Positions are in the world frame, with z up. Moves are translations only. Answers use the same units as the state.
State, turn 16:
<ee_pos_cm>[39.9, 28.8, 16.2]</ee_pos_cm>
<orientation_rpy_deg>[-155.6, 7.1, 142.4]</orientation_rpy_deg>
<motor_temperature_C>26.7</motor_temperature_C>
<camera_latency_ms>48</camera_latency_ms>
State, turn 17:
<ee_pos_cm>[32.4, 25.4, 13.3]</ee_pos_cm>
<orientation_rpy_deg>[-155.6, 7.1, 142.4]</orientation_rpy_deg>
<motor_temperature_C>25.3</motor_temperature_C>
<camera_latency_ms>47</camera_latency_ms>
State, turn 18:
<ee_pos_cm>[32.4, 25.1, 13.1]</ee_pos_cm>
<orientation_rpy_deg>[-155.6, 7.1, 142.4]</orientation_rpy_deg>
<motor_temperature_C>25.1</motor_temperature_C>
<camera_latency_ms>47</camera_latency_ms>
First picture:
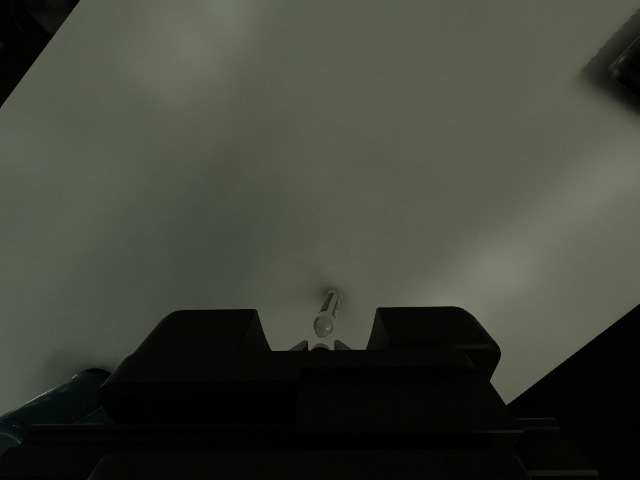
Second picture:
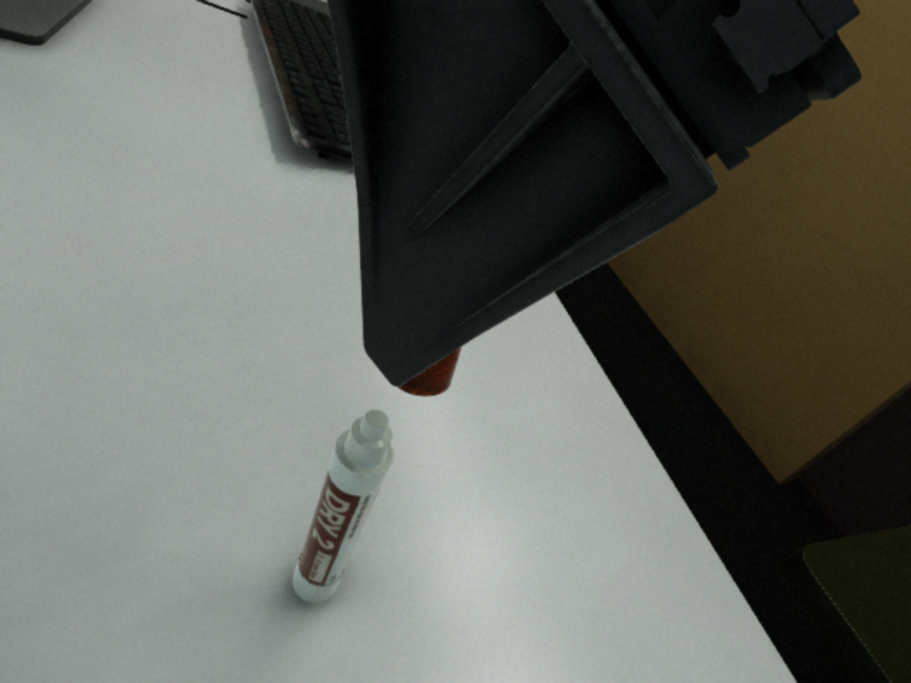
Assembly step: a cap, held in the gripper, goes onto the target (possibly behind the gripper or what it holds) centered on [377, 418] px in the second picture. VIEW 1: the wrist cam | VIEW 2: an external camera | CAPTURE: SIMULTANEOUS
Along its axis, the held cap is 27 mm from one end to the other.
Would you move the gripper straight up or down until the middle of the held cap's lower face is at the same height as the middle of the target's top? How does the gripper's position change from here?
[0.0, 0.0, -1.9]
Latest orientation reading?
[-155.6, 7.1, 142.4]
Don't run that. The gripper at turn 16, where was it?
[39.9, 28.8, 16.2]
